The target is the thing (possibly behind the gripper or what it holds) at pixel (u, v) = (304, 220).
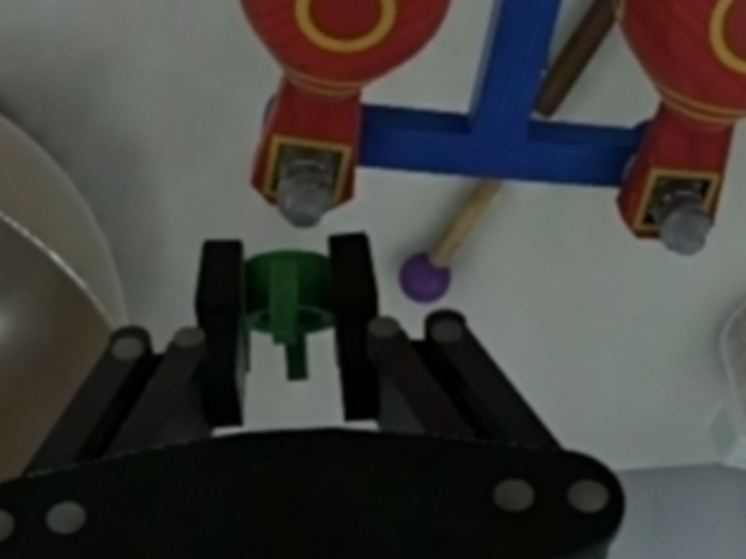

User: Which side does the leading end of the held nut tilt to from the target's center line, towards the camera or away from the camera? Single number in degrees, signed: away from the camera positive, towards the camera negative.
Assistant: -26

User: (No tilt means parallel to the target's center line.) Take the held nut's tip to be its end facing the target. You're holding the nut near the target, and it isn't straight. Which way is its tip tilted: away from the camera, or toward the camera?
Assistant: toward

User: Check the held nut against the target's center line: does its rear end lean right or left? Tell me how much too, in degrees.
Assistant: right, 2°

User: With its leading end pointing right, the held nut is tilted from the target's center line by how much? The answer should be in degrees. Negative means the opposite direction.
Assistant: -2

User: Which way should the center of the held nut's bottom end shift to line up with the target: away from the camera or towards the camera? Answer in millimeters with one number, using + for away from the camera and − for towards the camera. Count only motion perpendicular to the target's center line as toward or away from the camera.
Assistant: 0.0

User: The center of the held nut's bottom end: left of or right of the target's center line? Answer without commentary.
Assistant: left

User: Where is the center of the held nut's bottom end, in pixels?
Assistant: x=289, y=265

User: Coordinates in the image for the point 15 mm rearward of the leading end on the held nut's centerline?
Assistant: x=291, y=343

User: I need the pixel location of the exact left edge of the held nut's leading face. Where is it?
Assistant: x=240, y=266

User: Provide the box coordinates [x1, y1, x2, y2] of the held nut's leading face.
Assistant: [240, 247, 337, 282]

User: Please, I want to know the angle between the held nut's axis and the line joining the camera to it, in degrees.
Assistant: 69°

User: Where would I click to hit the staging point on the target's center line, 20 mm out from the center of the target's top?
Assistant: x=304, y=291

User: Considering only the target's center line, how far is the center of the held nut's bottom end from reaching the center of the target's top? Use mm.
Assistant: 13.1 mm

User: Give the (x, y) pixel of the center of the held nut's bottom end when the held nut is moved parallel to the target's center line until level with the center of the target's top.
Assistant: x=289, y=219
